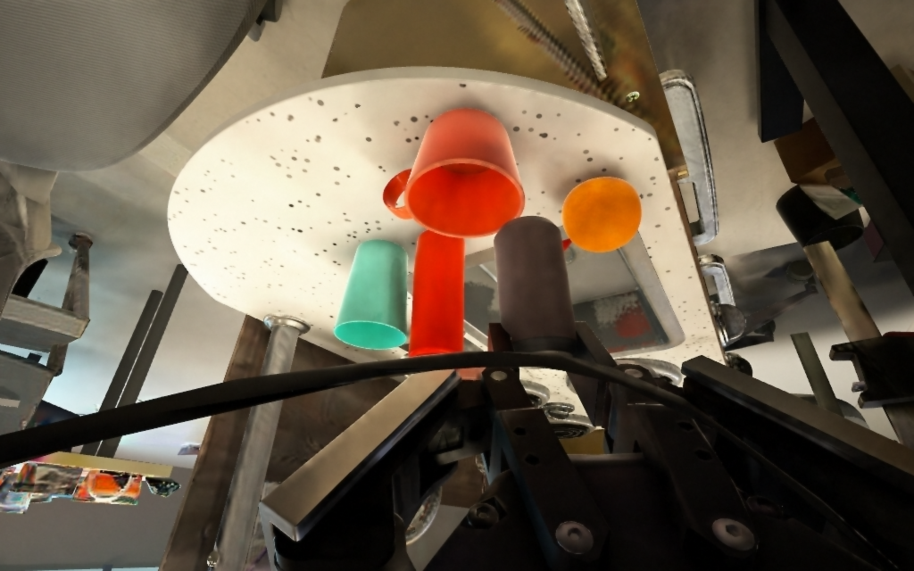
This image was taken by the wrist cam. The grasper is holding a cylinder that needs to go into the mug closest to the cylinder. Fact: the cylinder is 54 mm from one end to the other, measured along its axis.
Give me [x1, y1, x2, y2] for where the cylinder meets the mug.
[290, 0, 790, 500]
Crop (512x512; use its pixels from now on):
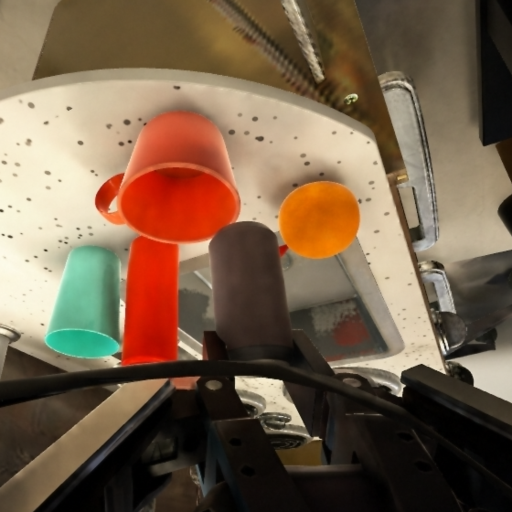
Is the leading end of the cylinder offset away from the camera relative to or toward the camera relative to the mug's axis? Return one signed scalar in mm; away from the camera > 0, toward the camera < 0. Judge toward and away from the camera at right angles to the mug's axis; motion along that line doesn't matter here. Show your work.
Leading end at [241, 236], mug at [178, 208]
Gap along the axis ≈ 28.2 mm
Pushed straight in, it lands at [239, 184]
Its miss has a component of 23.7 px toward the camera
Scale that way ≈ 1.5 px/mm
Offset = 23.7 / 1.5 = 15.8 mm
Final answer: -15.8
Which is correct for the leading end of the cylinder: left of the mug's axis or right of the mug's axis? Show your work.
Leading end at [241, 236], mug at [178, 208]
Gap along the axis ≈ 28.2 mm
Pushed straight in, it lands at [239, 184]
Its miss has a component of 61.0 px right
Scale that way ≈ 2.22 px/mm
Offset = 61.0 / 2.22 = 27.5 mm
Final answer: Right
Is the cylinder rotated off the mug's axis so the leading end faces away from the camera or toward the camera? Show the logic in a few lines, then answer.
If it were straight, the cylinder would be seen about 53° from end-on
It's seen about 59° from end-on
Its back end leans 59 - 53 = 6° away from the camera, so its leading end points toward the camera
Final answer: Toward
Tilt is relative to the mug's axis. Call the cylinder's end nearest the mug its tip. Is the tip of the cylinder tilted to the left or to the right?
The tip is tilted to the left.
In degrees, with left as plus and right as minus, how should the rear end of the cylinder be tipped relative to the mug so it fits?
+4°
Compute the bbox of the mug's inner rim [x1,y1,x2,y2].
[121, 166, 235, 242]
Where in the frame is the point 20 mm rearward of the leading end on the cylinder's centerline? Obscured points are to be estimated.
[247, 281]
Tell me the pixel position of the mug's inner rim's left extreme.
[121, 209]
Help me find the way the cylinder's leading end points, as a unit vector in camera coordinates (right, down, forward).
[-0.04, -0.91, 0.41]
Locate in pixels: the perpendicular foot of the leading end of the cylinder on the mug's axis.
[176, 258]
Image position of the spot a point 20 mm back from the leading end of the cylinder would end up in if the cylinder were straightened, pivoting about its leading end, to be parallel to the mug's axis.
[243, 278]
